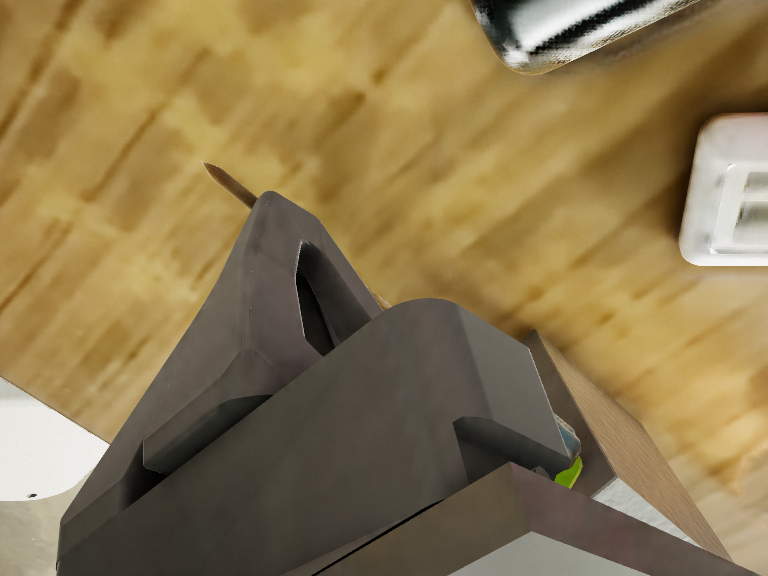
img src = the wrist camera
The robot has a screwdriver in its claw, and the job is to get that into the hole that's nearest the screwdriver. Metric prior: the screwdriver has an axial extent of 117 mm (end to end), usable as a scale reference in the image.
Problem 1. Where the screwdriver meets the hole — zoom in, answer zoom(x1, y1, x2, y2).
zoom(470, 350, 660, 540)
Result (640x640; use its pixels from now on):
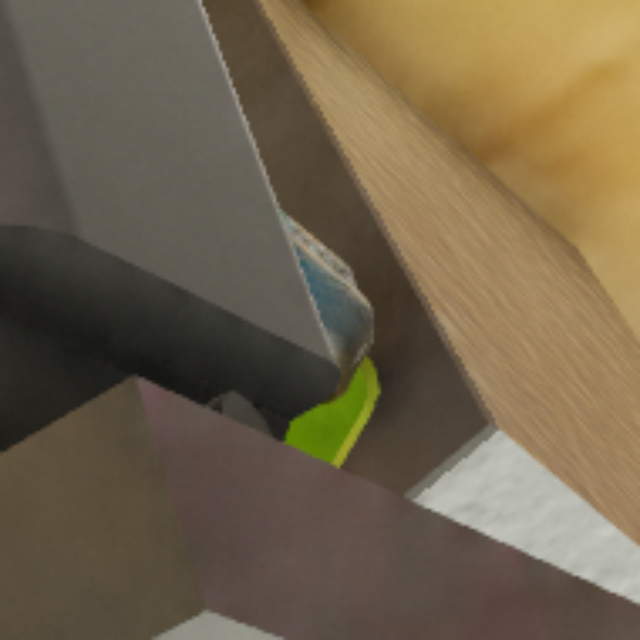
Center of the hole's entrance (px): [266, 426]
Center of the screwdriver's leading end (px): [322, 358]
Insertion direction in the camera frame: [0.72, 0.60, 0.34]
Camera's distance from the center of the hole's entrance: 21.2 cm
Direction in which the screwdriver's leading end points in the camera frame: [0.71, 0.58, 0.41]
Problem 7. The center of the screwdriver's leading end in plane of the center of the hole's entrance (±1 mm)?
Yes
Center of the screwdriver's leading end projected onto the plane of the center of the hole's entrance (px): [327, 362]
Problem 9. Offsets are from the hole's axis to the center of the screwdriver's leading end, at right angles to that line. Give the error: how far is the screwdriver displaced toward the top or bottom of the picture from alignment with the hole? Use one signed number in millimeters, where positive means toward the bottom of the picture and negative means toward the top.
-7 mm
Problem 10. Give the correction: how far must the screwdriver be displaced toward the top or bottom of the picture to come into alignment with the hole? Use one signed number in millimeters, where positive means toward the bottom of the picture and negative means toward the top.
+7 mm
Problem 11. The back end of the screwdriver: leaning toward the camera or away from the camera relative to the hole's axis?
Toward
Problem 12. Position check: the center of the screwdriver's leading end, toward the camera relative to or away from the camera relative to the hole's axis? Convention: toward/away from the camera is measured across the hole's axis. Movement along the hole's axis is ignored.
Toward
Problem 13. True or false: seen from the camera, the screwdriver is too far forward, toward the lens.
True
